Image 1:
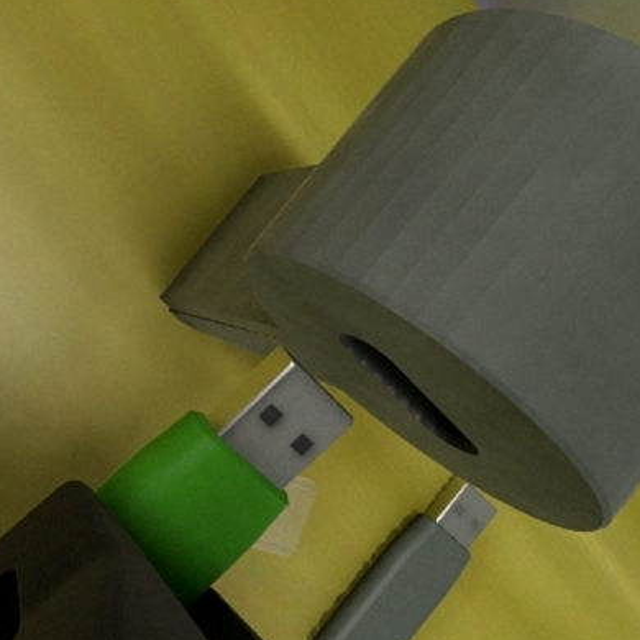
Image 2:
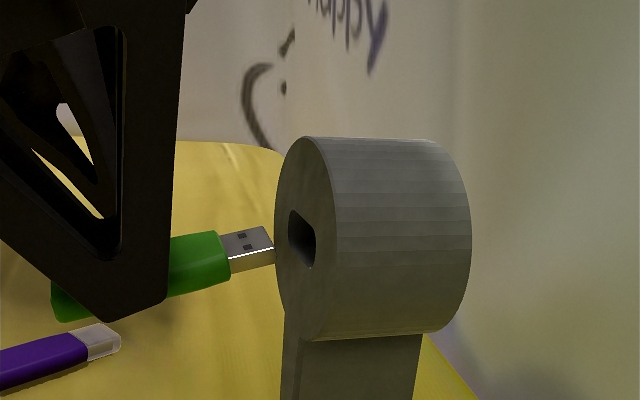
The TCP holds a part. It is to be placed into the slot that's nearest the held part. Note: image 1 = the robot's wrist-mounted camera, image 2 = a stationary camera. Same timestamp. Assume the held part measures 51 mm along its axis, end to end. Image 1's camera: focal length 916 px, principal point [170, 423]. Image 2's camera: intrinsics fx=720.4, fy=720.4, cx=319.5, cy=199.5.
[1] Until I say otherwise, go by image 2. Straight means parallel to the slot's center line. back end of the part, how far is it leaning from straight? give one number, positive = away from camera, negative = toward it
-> +6°
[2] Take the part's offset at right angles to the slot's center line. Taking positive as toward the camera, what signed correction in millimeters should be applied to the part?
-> +8.3 mm
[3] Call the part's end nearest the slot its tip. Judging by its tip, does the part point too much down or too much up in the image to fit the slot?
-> up
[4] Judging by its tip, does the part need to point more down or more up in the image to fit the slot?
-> down
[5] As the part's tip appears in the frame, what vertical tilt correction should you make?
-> Tip tilted down
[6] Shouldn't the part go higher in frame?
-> Yes
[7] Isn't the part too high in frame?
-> No
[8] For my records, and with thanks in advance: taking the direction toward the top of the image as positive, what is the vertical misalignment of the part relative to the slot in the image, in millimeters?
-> -1.2 mm
